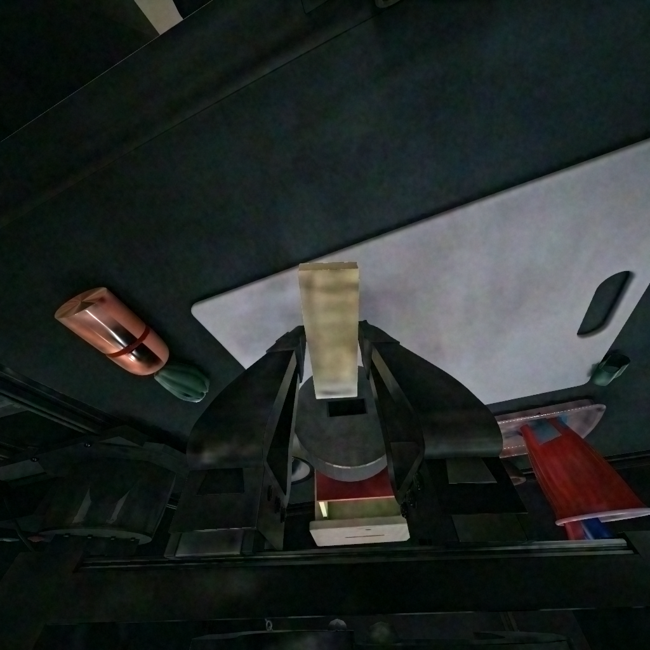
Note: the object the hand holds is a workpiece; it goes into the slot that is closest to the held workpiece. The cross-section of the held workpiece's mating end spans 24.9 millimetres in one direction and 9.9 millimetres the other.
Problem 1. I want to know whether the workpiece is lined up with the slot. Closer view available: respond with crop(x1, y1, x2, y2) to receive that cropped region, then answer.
crop(210, 210, 450, 450)
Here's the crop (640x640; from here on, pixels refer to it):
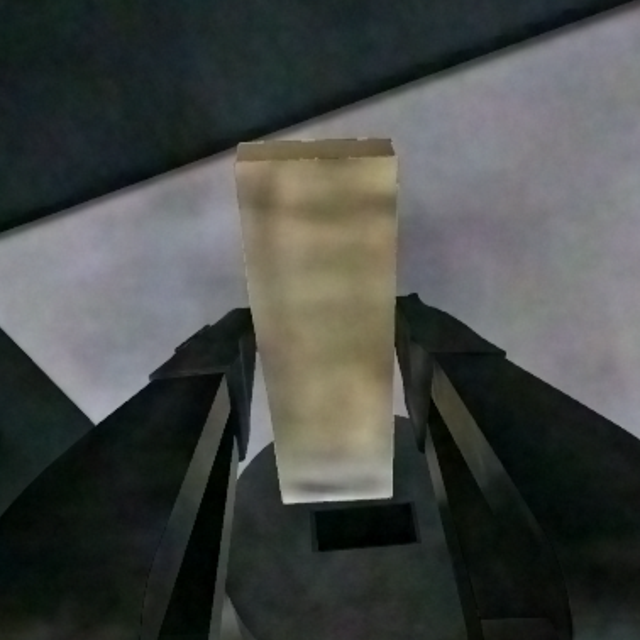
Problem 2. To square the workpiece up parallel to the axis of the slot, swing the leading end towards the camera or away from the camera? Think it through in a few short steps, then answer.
Leading end at (336, 485)
50 mm back along its center line: (325, 296)
If it were straight, that would be at (325, 328)
The difference has a component of 36.5 px away from the camera
At about 3.72 px/mm, that's 36.5 / 3.72 = 9.8 mm
Its back end leans asin(9.8 / 50) = 11° that way, so its leading end points towards the camera
=> away
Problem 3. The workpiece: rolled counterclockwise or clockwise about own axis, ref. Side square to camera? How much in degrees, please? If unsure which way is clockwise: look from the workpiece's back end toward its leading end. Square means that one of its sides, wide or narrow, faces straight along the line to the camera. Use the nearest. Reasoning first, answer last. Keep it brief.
Across its leading end, its midline runs from (283, 488) to (390, 482)
Square to the camera, that would run from (283, 488) to (390, 482)
So it's rolled about 0°
=> 0°
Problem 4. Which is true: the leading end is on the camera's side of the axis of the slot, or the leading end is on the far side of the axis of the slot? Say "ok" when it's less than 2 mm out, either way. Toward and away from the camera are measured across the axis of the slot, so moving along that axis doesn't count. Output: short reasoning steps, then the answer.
Leading end at (336, 485), slot at (364, 526)
Gap along the axis ≈ 28.1 mm
Pushed straight in, it lands at (341, 546)
Its miss has a component of 19.2 px towards the camera
Scale that way ≈ 3.6 px/mm
Offset = 19.2 / 3.6 = 5.3 mm
=> camera's side
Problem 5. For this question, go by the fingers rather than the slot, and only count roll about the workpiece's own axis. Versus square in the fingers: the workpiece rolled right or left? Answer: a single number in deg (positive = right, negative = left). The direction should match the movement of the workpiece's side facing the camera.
0
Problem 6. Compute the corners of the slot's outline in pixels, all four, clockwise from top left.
(313, 511), (410, 503), (417, 541), (316, 550)
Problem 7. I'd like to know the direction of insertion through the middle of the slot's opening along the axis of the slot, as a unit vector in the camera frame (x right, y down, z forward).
[0.07, 0.74, 0.67]
